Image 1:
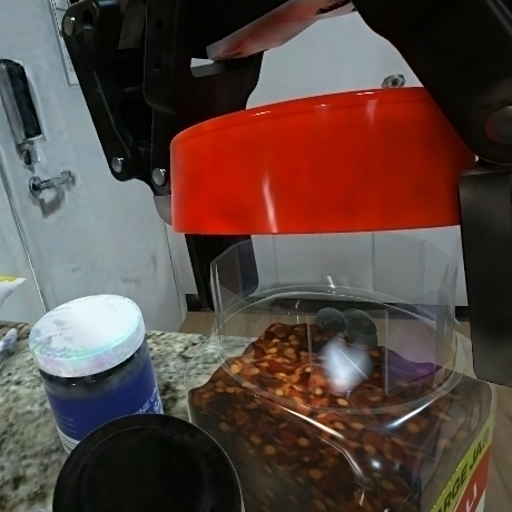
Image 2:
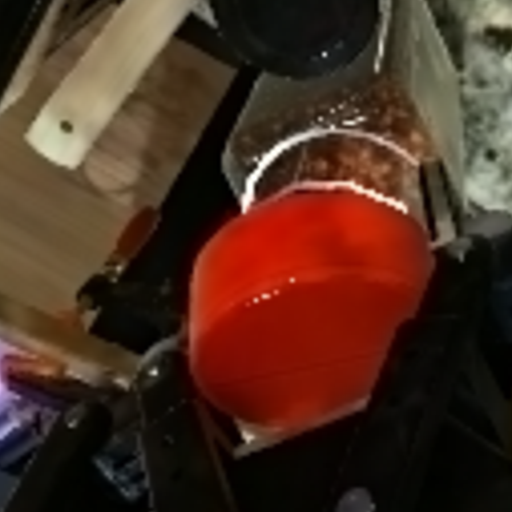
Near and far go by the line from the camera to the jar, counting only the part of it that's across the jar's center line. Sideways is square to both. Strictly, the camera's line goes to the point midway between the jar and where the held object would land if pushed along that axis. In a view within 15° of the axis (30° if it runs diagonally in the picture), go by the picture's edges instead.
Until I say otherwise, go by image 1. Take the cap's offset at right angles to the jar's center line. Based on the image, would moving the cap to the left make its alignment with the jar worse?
Yes
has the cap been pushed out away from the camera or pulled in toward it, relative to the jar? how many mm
pulled in toward the camera, 4.6 mm
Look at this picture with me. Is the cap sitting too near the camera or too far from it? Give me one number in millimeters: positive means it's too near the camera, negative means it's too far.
+4.6 mm
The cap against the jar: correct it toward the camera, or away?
away
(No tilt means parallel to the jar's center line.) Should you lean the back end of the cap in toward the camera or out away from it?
toward
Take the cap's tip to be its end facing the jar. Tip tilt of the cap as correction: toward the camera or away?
As correction, the tip should be tilted 17° away from the camera.
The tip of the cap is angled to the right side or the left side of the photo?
It is angled to the left side.
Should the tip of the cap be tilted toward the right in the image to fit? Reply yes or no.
yes
